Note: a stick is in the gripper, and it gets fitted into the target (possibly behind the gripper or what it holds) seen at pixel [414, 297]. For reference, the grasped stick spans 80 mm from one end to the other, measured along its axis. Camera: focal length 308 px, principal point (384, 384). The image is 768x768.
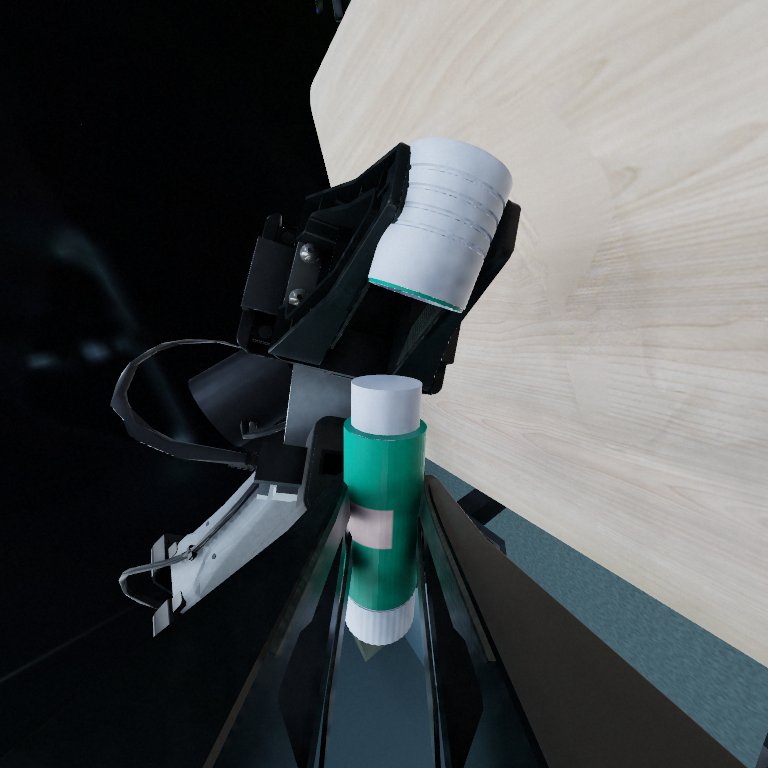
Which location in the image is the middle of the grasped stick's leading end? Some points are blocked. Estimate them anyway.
(386, 381)

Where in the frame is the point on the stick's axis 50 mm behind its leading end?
(381, 535)

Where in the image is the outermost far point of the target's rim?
(414, 298)

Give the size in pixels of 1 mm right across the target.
4.1

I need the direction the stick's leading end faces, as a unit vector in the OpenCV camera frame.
[0.03, -0.97, -0.23]

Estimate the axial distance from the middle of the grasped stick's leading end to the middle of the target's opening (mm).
23.9 mm

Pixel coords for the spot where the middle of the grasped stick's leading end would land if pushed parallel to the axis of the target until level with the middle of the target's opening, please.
(415, 298)

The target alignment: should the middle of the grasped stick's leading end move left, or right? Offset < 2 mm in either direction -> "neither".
neither

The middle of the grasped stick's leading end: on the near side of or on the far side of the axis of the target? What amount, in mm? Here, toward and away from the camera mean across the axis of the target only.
Hard to tell from this view: probably between 1.0 mm to the near side and 29.0 mm to the far side. I'd look again from closer, or from another side.

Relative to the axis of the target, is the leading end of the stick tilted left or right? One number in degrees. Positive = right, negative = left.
-17

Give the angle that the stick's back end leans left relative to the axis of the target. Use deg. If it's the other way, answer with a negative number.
-17

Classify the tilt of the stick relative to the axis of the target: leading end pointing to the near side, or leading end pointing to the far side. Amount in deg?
Far side, 1 degree
